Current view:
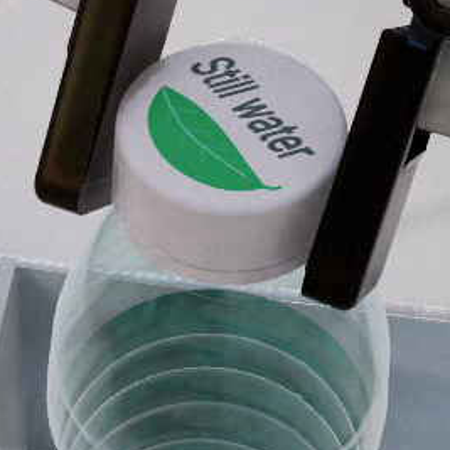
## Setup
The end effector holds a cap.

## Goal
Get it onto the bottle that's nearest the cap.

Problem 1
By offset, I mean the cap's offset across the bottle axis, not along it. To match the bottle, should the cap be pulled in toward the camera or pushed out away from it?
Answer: Pushed out
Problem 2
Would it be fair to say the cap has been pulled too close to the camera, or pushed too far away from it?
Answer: pulled
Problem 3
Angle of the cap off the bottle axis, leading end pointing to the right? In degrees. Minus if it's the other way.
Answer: 0
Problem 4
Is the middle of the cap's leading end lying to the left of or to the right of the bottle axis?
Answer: left
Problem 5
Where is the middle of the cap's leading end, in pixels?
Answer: [227, 194]
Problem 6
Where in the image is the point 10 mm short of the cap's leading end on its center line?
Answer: [230, 148]
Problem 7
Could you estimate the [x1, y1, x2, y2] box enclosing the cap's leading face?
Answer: [111, 109, 342, 286]
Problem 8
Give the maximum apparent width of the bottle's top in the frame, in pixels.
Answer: 169
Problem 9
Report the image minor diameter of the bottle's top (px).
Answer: 123
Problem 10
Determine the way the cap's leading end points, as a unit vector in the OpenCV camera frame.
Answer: [-0.03, 0.66, 0.75]
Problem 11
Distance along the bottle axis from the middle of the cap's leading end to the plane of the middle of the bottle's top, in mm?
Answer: 2.7 mm
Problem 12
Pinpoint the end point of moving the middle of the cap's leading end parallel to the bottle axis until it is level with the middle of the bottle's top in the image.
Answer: [226, 206]
